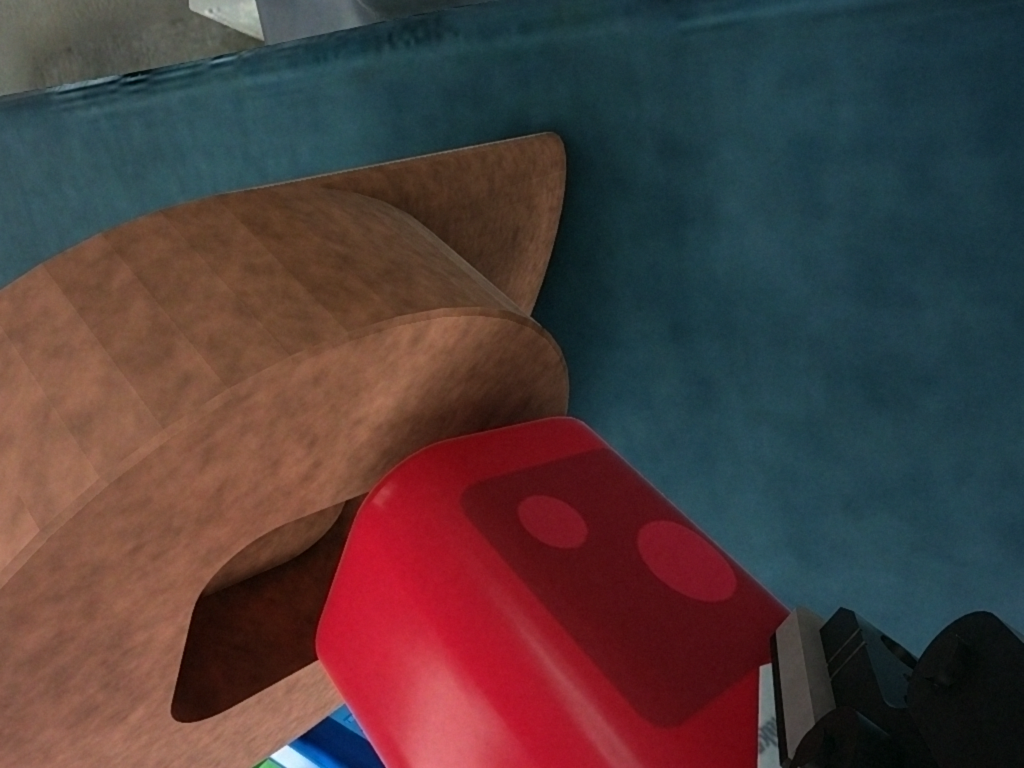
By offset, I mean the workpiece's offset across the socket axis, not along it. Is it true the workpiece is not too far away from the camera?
Yes
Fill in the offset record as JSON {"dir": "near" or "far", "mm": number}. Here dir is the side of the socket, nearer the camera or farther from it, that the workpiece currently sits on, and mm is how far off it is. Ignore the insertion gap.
{"dir": "near", "mm": 5.3}
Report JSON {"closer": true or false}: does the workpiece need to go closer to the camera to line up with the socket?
{"closer": false}
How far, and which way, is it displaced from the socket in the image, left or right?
29.4 mm right
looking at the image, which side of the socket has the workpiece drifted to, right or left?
right
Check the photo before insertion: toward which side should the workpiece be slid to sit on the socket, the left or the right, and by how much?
The left, 29.4 mm
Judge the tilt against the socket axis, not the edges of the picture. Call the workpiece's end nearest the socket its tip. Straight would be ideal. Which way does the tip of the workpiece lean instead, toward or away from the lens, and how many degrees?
Away from the lens, 6°
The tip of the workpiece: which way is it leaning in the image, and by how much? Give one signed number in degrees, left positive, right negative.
-2°
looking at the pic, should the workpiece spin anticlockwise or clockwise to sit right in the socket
anticlockwise
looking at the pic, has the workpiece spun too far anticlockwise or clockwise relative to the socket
clockwise
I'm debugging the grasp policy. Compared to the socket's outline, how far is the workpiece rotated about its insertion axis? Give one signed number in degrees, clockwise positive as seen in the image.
2°
